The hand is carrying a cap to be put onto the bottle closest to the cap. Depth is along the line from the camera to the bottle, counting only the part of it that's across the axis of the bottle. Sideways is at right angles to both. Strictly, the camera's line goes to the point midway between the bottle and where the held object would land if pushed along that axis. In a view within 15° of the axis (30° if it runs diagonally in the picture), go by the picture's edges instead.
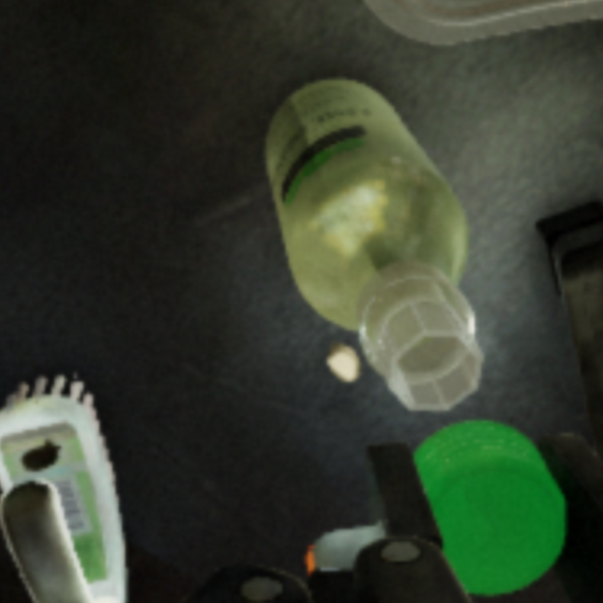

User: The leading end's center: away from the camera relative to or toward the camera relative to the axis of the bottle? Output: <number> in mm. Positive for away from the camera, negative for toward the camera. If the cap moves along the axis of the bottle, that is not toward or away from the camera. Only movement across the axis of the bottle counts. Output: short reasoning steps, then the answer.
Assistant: Leading end at [472, 483], bottle at [436, 371]
Gap along the axis ≈ 31.7 mm
Pushed straight on, it lands at [432, 392]
Its miss has a component of 17.3 px away from the camera
Scale that way ≈ 4.08 px/mm
Offset = 17.3 / 4.08 = 4.2 mm
=> 4.2

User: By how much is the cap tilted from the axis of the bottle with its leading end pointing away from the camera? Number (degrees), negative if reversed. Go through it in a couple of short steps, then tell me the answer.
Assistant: If it were straight, the cap would be seen about 40° from end-on
It's seen about 27° from end-on
Its tail end leans 40 - 27 = 13° toward the camera, so its leading end points away from the camera
=> 13
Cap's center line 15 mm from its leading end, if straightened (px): [496, 537]
